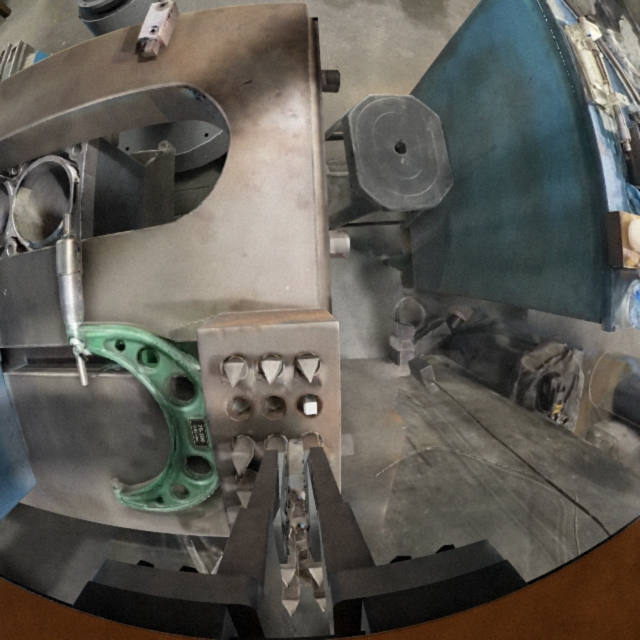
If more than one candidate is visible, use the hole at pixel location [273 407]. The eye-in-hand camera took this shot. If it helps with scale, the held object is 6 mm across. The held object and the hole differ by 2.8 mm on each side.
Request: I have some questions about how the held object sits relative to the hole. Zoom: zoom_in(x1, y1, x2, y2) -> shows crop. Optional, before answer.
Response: zoom_in(190, 360, 350, 520)
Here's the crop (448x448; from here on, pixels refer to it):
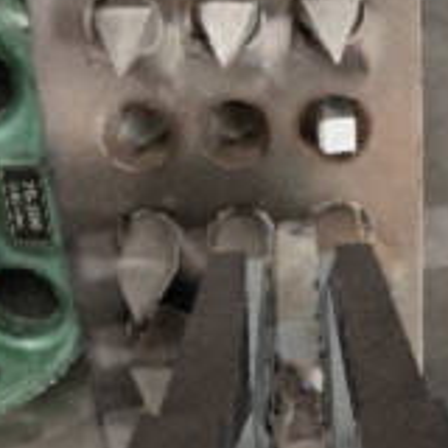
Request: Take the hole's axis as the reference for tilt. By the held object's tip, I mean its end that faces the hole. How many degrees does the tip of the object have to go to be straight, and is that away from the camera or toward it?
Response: 4°, toward the camera
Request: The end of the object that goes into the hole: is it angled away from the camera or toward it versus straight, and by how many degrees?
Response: Away from the camera, 4°
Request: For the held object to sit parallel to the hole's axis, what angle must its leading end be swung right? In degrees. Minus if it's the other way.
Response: -1
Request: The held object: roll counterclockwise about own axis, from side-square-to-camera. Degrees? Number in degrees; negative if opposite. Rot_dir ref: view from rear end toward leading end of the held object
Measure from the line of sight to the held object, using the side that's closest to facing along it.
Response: 4
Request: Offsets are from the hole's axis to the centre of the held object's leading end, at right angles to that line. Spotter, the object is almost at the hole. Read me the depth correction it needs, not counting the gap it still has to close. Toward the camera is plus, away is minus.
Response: +3.6 mm
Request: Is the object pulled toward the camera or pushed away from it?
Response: pushed
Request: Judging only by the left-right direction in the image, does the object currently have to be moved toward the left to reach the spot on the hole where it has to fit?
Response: Yes
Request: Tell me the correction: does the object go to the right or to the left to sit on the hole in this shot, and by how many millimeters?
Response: To the left, 9.7 millimeters
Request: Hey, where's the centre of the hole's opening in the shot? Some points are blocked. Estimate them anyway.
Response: (234, 133)
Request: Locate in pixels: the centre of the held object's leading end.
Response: (294, 239)
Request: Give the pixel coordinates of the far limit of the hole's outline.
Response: (233, 165)
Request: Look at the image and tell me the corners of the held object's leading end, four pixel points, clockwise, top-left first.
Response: (271, 222), (313, 218), (317, 256), (275, 259)
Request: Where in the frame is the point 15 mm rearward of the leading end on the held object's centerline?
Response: (295, 289)
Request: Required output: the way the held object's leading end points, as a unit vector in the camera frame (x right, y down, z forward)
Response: [-0.08, -0.08, 0.99]
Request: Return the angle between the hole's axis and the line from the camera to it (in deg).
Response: 24
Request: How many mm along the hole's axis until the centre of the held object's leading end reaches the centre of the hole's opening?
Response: 28.6 mm
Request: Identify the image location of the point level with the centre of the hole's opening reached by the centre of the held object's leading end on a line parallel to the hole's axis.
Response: (290, 155)
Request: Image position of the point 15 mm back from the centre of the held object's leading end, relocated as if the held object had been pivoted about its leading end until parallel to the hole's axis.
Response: (297, 297)
